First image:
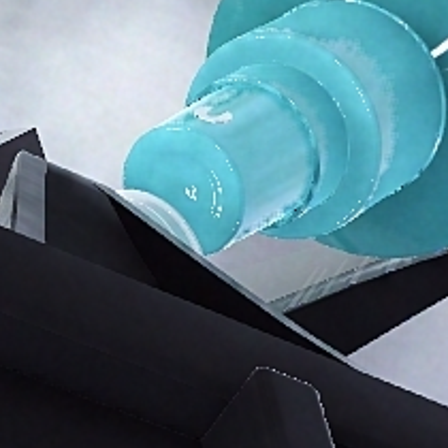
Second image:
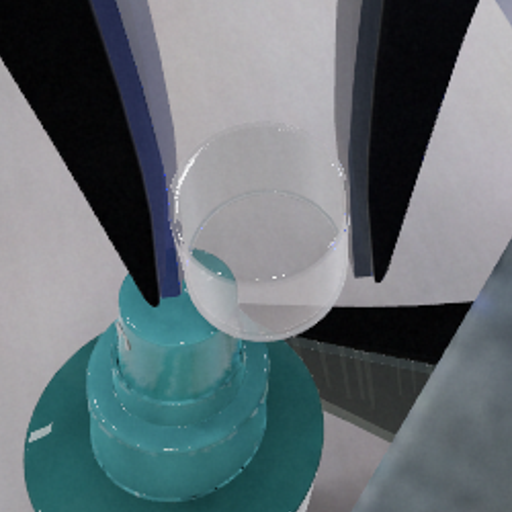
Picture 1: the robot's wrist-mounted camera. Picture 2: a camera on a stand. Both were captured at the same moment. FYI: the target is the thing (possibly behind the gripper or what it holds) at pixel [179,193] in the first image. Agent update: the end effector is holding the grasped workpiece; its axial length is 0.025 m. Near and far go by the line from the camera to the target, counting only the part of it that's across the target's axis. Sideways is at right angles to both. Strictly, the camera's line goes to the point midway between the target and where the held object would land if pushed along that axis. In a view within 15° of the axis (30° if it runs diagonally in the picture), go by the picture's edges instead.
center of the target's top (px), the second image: (179, 293)
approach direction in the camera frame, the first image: [0.59, -0.26, 0.76]
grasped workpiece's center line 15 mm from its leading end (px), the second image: (264, 228)
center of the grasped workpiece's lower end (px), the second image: (267, 263)
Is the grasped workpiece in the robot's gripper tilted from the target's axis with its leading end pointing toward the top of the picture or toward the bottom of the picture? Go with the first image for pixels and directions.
down
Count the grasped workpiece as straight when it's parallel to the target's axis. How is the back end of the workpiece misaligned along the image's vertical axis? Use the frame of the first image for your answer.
Tilted up
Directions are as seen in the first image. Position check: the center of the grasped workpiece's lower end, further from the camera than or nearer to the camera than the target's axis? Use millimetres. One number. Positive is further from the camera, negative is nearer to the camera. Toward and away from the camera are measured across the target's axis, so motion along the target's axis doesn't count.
10
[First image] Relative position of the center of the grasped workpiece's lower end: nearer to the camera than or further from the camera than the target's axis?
further
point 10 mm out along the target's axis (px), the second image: (179, 252)
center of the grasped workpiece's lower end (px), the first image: (131, 286)
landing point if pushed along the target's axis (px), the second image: (266, 275)
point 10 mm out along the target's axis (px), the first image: (128, 223)
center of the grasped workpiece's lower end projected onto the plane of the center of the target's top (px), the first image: (146, 276)
